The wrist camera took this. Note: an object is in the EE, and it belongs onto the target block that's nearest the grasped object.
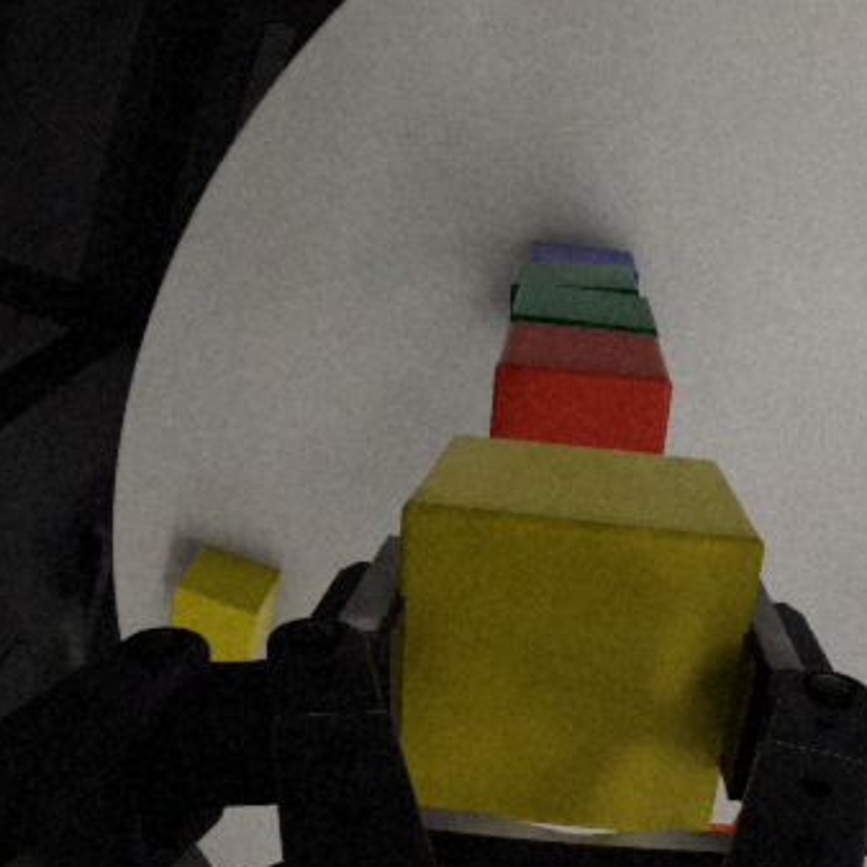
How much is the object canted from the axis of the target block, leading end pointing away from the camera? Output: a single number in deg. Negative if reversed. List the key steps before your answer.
Leading end at (571, 572)
50 mm back along its center line: (570, 694)
If it were straight, that would be at (567, 746)
The difference has a component of 48.1 px nearer to the camera
At about 5.32 px/mm, that's 48.1 / 5.32 = 9.0 mm
Its rear end leans asin(9.0 / 50) = 10° that way, so its leading end points further from the camera
Answer: 10
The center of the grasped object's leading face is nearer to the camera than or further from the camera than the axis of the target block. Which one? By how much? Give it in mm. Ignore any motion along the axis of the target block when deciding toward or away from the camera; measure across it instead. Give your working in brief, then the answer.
Leading end at (571, 572), target block at (575, 453)
Gap along the axis ≈ 89.1 mm
Pushed straight on, it lands at (574, 409)
Its miss has a component of 44.7 px nearer to the camera
Scale that way ≈ 3.29 px/mm
Offset = 44.7 / 3.29 = 13.6 mm
Answer: 13.6 mm nearer
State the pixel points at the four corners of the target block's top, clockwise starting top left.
(494, 364), (674, 381), (650, 537), (483, 521)
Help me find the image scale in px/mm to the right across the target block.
3.5
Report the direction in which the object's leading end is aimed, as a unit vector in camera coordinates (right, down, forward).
[0.00, -0.28, 0.96]
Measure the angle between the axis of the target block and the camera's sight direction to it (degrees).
23
